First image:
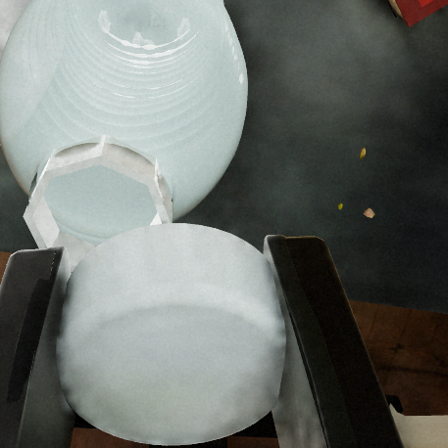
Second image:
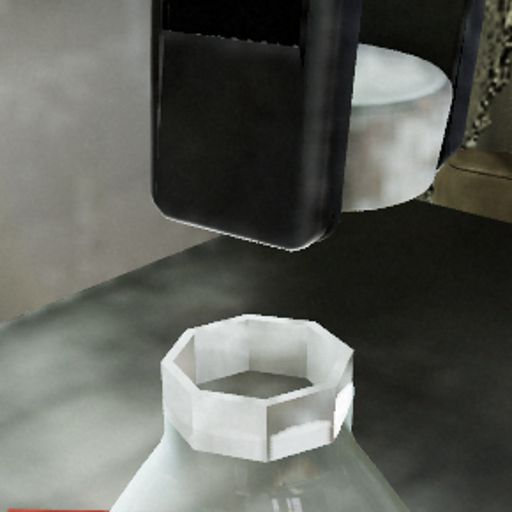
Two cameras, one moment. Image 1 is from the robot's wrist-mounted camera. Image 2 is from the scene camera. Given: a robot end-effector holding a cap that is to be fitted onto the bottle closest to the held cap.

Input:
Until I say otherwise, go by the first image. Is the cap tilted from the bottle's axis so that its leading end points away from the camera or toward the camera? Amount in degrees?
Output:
Toward, 6°

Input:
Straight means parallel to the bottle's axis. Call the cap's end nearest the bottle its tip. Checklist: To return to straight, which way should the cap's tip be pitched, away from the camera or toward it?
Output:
The tip should be pitched 6° away from the camera.

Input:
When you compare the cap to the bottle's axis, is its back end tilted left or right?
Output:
Right

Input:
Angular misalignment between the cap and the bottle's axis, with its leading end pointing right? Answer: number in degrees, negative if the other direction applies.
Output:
-2

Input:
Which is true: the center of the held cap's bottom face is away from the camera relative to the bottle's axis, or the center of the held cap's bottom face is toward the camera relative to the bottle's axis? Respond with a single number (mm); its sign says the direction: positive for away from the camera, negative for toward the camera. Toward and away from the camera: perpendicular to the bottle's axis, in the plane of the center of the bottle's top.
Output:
-1.5

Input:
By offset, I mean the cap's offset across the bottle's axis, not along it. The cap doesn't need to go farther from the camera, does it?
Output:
Yes, it does.

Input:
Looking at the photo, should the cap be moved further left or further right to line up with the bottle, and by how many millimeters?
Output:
Further left, 12.3 mm

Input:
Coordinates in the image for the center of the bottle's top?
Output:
[98, 222]

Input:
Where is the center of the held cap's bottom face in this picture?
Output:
[173, 306]

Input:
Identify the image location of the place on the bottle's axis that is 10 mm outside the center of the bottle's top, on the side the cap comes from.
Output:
[91, 257]

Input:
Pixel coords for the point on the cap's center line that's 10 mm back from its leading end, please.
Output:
[175, 367]

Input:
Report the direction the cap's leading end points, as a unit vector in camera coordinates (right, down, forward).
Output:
[-0.03, -0.56, 0.83]

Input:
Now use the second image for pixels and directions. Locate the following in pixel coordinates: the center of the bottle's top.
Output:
[256, 355]

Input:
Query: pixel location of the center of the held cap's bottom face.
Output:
[311, 165]

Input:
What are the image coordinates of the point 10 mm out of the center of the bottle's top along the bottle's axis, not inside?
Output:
[256, 285]

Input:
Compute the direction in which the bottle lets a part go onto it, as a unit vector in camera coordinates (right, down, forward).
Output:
[0.10, 0.84, 0.53]

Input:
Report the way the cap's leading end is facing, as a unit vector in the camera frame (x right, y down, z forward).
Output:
[0.00, 0.81, 0.59]

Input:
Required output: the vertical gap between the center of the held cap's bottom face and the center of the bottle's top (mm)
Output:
21.6 mm

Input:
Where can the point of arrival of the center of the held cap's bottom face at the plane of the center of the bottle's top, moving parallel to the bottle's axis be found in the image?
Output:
[306, 319]

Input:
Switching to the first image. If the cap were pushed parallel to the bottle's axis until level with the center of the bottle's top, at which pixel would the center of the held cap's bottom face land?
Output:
[172, 220]
